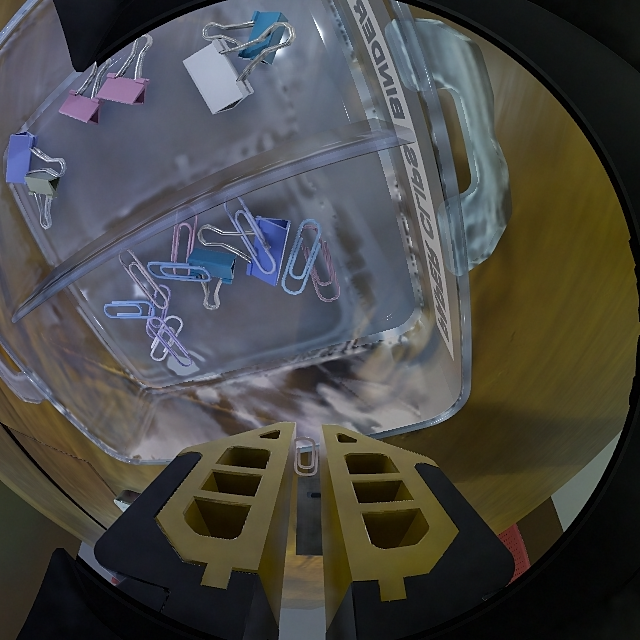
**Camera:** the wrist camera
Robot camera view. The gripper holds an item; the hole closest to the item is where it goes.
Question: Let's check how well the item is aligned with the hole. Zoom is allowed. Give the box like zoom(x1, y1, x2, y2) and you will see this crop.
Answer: zoom(240, 420, 340, 520)
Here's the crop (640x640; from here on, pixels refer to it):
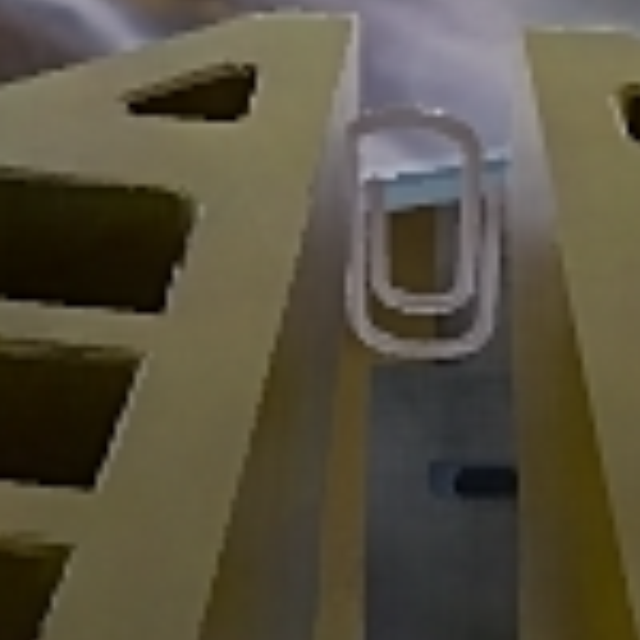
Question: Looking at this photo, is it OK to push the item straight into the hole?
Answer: Not yet. Swing the item's tail end 6° to the left and 18° toward the bottom of the picture, pivoting on its leading end. Move the item 5 mm to the right and 7 mm toward the bottom of the picture. Then guide it straight in.
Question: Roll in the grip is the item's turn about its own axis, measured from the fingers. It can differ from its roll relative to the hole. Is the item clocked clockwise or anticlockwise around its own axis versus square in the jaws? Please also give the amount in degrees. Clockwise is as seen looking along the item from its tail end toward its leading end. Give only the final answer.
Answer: 2° clockwise
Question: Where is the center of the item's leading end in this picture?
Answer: (420, 353)
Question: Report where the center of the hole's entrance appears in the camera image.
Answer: (506, 478)
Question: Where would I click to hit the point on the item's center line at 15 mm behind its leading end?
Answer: (422, 242)
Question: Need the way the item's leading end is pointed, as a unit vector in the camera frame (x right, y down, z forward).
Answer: [-0.04, 0.78, 0.62]
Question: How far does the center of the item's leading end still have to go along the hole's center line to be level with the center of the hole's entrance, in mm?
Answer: Can't tell exactly when looking along the axis: roughly 1 to 14 mm. A look from the side would help.
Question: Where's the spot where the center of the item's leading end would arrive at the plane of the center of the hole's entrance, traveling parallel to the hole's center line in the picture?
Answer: (425, 356)
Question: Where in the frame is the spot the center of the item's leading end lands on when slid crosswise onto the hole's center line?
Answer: (503, 478)
